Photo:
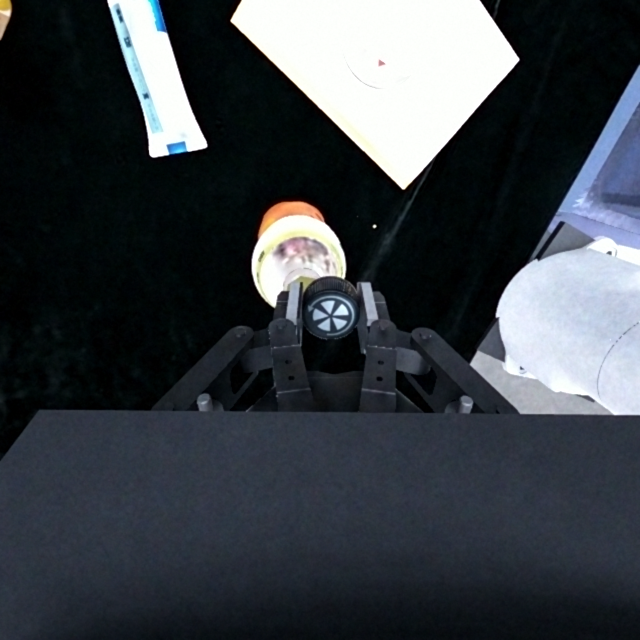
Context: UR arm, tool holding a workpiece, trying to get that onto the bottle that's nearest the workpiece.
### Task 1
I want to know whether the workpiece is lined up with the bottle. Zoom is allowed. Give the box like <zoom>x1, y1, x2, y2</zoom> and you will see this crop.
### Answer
<zoom>220, 210, 390, 380</zoom>
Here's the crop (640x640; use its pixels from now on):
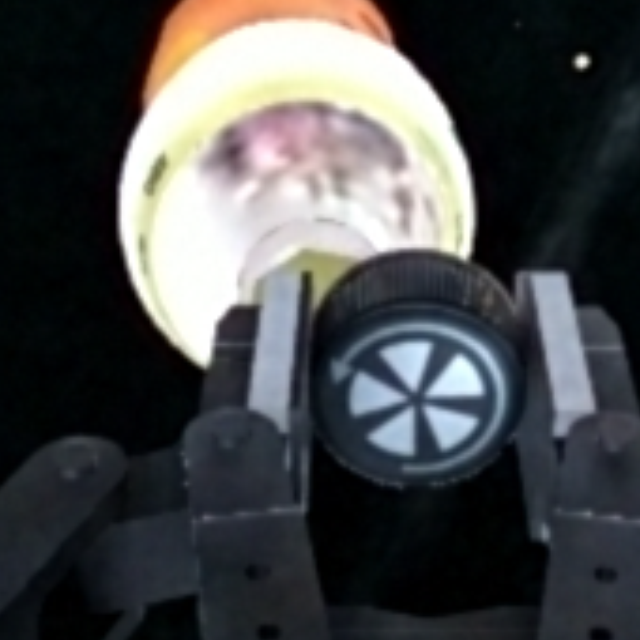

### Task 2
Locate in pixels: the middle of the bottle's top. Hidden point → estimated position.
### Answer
[318, 318]

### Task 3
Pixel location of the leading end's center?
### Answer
[414, 342]

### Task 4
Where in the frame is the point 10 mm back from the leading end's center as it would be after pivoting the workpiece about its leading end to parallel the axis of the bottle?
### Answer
[423, 366]

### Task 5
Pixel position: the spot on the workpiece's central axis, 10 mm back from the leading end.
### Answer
[415, 377]

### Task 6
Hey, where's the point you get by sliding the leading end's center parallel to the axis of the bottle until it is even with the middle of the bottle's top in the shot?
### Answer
[407, 322]

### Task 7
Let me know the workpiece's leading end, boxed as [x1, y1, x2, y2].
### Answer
[309, 247, 520, 431]

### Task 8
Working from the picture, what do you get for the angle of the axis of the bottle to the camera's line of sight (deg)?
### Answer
19.3 degrees

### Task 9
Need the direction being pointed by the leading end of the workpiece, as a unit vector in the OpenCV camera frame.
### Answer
[0.01, -0.54, 0.84]

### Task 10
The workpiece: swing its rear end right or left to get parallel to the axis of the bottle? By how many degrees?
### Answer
right, 8.3 degrees

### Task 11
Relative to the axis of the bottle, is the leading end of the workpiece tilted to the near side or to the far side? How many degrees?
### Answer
near side, 7.7 degrees

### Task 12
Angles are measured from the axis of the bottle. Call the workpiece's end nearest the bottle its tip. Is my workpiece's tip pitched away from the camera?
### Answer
No.

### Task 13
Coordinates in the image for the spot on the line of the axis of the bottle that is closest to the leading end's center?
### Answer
[322, 338]

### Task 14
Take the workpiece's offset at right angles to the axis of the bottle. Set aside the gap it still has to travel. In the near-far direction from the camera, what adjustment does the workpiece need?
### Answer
Move it nearer the camera.

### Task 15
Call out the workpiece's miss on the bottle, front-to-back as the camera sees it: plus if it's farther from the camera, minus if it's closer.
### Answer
+5 mm

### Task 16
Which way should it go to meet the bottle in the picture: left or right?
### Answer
Left
